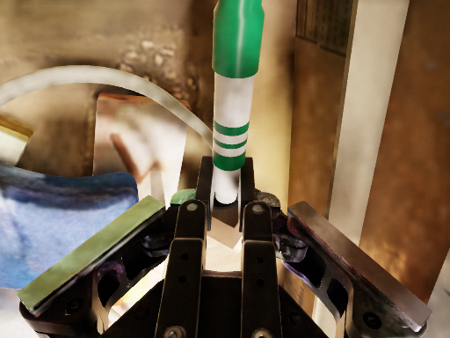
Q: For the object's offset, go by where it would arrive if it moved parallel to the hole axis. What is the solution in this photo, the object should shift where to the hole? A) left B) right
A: A

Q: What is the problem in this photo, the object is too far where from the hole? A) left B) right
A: B

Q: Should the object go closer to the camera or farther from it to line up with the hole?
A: Farther

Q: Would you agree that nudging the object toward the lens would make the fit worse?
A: Yes

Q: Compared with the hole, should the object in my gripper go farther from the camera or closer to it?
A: It should go farther from the camera.
